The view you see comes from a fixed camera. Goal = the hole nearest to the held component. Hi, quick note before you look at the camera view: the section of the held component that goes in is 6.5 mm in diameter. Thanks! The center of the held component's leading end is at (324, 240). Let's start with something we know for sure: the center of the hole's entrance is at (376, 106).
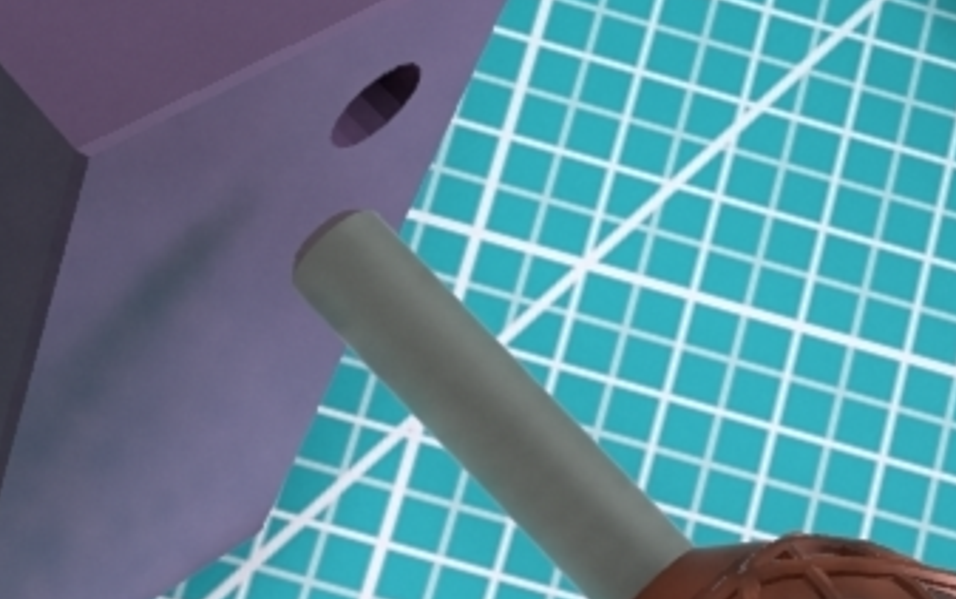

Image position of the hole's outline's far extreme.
(388, 122)

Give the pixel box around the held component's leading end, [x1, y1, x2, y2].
[281, 198, 367, 280]

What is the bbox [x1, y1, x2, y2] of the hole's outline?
[330, 62, 421, 148]

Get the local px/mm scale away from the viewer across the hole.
5.8

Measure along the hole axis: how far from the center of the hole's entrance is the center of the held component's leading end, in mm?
5.8 mm

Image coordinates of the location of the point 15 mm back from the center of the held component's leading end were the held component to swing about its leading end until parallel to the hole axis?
(490, 426)

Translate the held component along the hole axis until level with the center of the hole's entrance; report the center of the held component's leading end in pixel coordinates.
(262, 170)

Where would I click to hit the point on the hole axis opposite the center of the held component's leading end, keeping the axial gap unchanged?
(437, 173)

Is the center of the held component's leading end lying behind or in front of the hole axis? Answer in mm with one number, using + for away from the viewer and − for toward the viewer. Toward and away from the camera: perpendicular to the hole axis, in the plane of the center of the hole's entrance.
-4.8

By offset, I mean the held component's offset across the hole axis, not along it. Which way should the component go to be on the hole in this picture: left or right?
right

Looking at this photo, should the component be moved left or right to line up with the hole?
It should be moved right.
